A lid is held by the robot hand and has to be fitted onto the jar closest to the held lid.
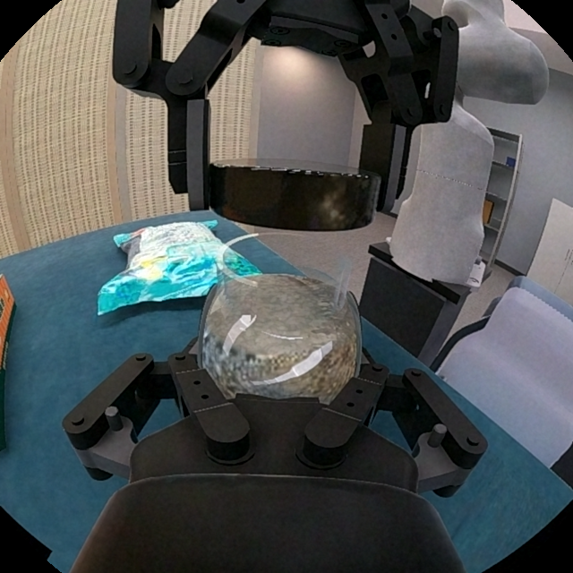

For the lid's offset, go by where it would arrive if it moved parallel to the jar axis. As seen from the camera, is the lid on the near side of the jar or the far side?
near

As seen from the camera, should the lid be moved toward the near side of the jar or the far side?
far

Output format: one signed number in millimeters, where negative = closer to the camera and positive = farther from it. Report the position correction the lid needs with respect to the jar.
2.0

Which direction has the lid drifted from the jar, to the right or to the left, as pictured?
It has drifted to the right.
